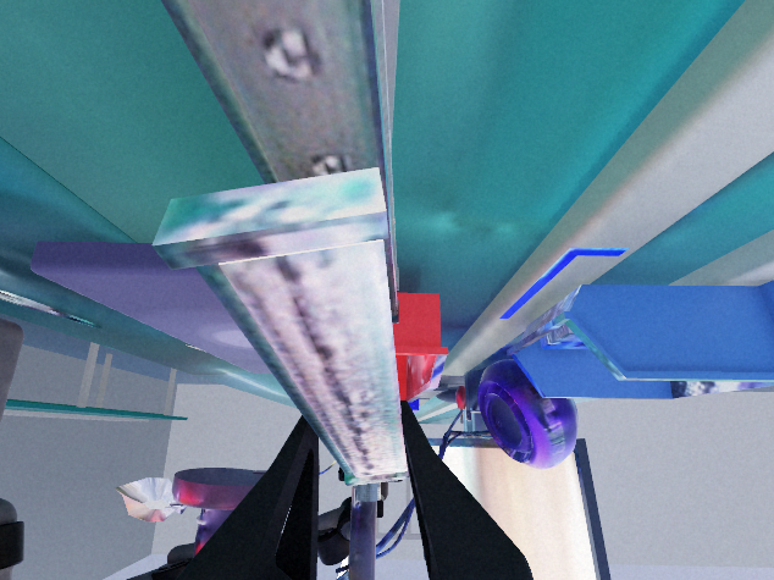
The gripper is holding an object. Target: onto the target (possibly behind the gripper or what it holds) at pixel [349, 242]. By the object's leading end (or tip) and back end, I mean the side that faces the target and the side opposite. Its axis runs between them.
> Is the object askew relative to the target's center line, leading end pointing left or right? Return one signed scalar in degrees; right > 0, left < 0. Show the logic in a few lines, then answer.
Leading end at [352, 397]
10 mm back along its center line: [354, 420]
If it were straight, that would be at [352, 421]
The difference has a component of 1.9 px right
At about 2.49 px/mm, that's 1.9 / 2.49 = 0.8 mm
Its back end leans asin(0.8 / 10) = 5° that way, so its leading end points left
So: -5
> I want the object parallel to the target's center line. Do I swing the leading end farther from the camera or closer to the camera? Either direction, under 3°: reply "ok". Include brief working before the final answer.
If it were straight, the object would be seen about 84° from end-on
It's seen about 64° from end-on
Its back end leans 84 - 64 = 20° closer to the camera, so its leading end points farther from the camera
So: Closer
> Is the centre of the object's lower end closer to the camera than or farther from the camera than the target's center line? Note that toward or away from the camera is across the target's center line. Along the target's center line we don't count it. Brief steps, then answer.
Leading end at [352, 397], target at [349, 242]
Gap along the axis ≈ 56.8 mm
Pushed straight on, it lands at [356, 271]
Its miss has a component of 29.0 px farther from the camera
Scale that way ≈ 1.2 px/mm
Offset = 29.0 / 1.2 = 24.2 mm
So: Farther
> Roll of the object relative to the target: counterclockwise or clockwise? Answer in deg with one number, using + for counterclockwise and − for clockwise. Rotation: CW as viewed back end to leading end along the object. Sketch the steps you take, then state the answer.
Across its leading end, its midline runs from [305, 403] to [400, 391]
Matched to the target, that would run from [305, 403] to [400, 391]
So it's rolled about 0°
So: 0
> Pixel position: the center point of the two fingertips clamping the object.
[357, 413]
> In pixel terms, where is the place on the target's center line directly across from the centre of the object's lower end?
[344, 389]
